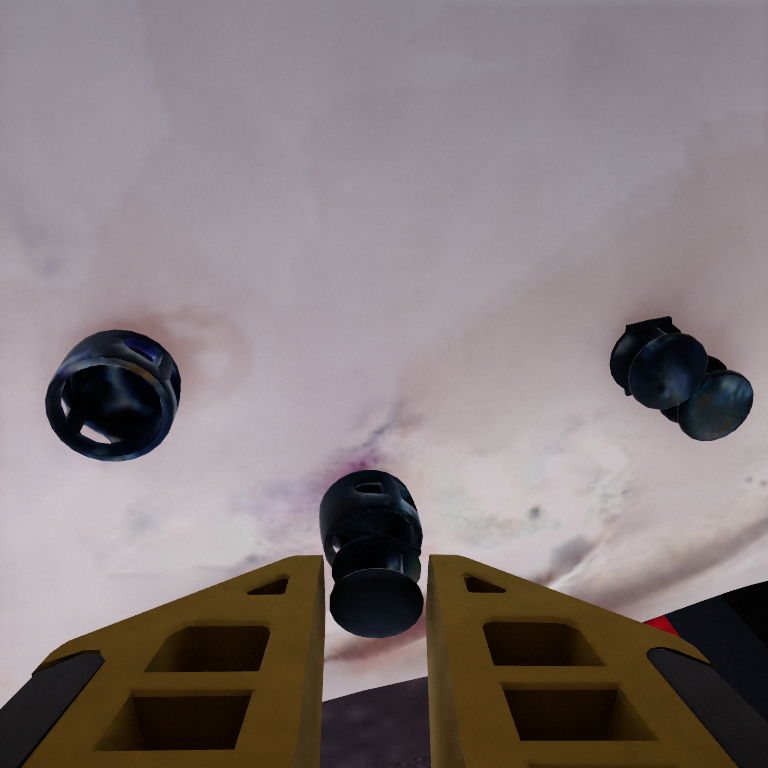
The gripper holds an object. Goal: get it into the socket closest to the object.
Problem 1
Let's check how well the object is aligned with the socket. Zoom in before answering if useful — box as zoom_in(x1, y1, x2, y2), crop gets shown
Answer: zoom_in(280, 470, 480, 670)
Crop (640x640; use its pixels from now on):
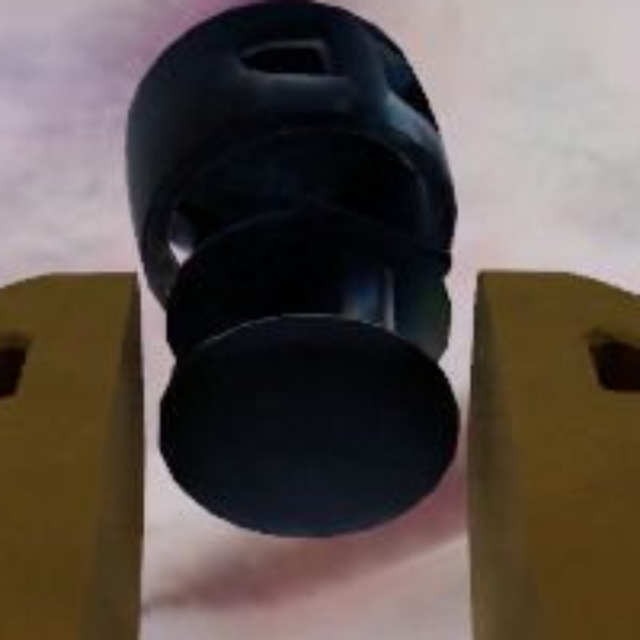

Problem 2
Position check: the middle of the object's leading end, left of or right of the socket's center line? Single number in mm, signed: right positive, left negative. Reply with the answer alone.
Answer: -0.5

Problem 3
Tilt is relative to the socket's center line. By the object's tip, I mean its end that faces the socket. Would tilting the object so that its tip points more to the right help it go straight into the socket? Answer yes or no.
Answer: no

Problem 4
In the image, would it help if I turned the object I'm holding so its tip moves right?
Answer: No

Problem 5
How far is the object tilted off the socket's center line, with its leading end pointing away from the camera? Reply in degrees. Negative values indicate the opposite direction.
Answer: -4

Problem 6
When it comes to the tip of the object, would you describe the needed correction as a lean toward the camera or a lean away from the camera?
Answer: Away

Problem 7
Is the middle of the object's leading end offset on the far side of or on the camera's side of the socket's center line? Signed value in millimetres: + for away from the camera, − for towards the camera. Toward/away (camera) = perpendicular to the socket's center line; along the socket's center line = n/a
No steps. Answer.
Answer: -2.7

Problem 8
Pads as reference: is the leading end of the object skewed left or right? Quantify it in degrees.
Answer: 0 deg

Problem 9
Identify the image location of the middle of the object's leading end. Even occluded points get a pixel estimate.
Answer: (308,309)

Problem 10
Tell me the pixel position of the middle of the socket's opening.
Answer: (302,241)

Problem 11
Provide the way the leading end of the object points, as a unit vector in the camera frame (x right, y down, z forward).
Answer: [-0.01, -0.52, 0.85]

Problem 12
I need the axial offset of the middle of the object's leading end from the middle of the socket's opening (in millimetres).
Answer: 7.7

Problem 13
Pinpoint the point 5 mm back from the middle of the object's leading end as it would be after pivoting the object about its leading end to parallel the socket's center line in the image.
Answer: (326,387)

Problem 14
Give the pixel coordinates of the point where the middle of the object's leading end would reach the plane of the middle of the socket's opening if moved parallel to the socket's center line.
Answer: (283,202)
